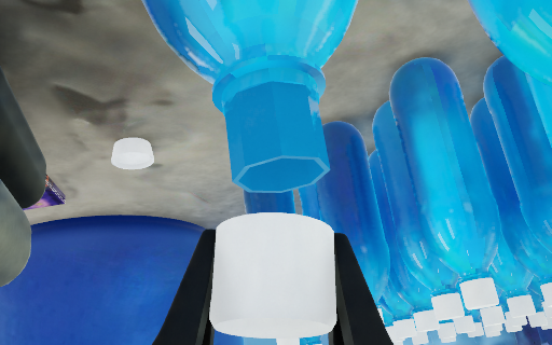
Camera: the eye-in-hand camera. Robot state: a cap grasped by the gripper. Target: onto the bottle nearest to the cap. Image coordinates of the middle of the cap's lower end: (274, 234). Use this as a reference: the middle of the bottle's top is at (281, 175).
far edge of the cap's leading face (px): (277, 252)
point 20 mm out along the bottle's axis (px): (292, 251)
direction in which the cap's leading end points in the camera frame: [0.02, -0.90, 0.44]
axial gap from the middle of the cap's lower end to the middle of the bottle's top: 13.4 mm
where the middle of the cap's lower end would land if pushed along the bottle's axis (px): (268, 186)
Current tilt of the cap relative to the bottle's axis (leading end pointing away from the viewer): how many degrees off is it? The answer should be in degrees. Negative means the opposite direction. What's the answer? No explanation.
4.2
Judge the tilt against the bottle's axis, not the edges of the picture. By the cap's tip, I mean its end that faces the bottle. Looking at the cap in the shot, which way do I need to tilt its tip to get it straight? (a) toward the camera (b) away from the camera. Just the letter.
a
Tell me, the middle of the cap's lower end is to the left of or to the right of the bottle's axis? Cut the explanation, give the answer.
left
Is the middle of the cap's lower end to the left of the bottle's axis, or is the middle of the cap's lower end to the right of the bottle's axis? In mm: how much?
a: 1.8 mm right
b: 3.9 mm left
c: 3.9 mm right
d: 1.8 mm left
b
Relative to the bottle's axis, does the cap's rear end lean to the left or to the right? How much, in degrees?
left, 8.3°
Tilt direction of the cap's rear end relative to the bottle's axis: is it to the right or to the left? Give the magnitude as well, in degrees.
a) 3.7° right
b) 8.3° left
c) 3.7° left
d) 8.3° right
b
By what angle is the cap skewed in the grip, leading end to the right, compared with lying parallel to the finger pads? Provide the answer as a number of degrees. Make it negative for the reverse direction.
0.0
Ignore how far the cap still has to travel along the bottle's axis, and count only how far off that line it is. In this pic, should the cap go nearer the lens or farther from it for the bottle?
Nearer
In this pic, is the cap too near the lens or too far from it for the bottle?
Too far
